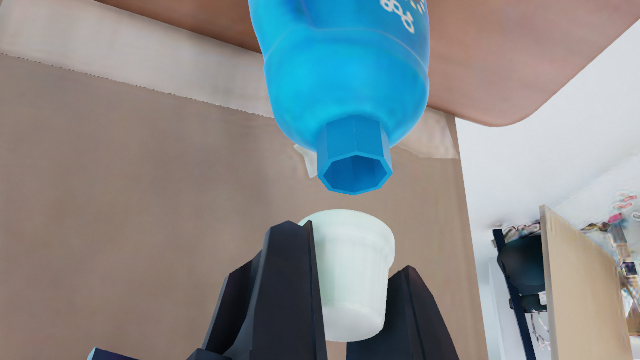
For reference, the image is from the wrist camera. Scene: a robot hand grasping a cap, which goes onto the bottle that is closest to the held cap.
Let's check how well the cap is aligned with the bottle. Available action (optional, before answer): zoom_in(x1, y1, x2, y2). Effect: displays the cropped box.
zoom_in(180, 50, 490, 360)
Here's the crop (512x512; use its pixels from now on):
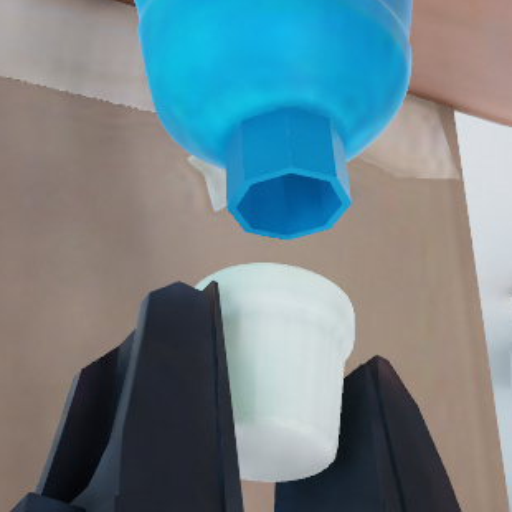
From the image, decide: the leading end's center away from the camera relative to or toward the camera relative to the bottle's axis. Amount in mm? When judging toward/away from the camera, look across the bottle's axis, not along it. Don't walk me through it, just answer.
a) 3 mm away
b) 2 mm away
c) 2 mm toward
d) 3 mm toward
b
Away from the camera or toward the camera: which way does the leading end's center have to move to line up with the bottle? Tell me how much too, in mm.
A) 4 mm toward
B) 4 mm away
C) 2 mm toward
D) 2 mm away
C
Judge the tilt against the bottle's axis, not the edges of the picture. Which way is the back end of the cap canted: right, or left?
It's canted left.
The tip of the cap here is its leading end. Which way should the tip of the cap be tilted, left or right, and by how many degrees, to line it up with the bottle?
Left, 6 degrees
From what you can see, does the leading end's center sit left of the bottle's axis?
yes
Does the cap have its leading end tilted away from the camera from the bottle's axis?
yes
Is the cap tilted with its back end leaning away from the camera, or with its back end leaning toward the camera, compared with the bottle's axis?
toward
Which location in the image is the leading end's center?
(269, 309)
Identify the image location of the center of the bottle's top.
(289, 205)
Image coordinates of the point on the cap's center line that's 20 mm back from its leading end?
(263, 429)
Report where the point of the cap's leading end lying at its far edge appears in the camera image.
(273, 351)
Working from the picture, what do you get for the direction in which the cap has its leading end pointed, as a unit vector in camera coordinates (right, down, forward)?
[0.08, -0.77, 0.63]
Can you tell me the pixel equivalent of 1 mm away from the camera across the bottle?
3.5
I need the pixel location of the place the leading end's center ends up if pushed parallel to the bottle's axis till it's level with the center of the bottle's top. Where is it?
(263, 213)
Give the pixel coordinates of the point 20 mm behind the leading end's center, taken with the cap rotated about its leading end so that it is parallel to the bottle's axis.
(277, 433)
